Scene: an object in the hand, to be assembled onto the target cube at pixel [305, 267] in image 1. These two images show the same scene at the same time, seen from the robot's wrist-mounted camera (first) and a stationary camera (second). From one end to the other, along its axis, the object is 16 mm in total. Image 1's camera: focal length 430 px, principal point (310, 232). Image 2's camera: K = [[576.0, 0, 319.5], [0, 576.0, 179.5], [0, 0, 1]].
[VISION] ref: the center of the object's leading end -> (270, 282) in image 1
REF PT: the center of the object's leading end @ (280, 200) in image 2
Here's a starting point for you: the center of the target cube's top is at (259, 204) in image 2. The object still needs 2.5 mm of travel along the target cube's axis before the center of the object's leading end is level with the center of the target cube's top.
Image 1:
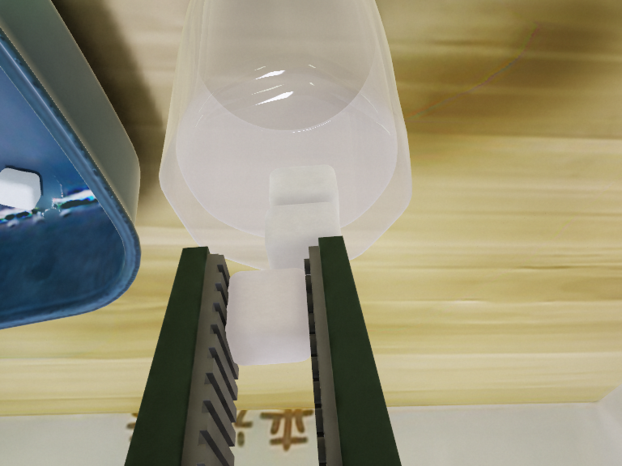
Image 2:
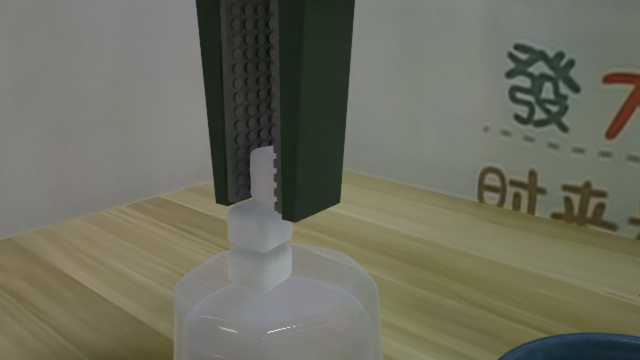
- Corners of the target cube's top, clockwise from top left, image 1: (266, 246), (340, 240), (340, 285), (274, 291)
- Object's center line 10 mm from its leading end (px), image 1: (270, 324)
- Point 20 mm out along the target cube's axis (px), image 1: (311, 351)
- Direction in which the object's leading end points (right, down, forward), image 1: [-0.07, -0.75, 0.66]
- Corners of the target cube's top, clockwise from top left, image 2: (225, 207), (256, 194), (292, 202), (262, 216)
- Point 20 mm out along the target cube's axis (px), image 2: (256, 143)
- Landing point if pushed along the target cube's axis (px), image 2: (280, 208)
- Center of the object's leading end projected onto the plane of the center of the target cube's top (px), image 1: (270, 273)

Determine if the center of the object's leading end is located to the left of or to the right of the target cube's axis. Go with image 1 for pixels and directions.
Left

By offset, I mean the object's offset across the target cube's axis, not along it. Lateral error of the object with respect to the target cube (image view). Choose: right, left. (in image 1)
Left

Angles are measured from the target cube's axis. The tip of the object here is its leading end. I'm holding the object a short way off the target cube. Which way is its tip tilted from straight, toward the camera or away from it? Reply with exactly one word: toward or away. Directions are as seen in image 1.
toward

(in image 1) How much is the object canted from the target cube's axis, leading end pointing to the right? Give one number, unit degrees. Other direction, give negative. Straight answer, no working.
-0.6

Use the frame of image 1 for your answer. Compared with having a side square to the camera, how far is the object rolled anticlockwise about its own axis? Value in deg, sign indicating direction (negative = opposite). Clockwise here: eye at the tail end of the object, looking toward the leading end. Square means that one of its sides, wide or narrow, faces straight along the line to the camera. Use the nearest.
+4.0

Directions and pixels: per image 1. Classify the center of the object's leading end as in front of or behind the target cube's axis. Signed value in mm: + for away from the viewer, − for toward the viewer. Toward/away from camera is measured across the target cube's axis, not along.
+1.6

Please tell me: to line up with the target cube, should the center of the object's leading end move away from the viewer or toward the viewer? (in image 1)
Toward

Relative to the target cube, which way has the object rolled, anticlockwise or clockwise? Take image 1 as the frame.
Clockwise

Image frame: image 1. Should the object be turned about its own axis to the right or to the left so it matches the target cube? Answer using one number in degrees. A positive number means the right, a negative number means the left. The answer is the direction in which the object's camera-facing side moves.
-2.9
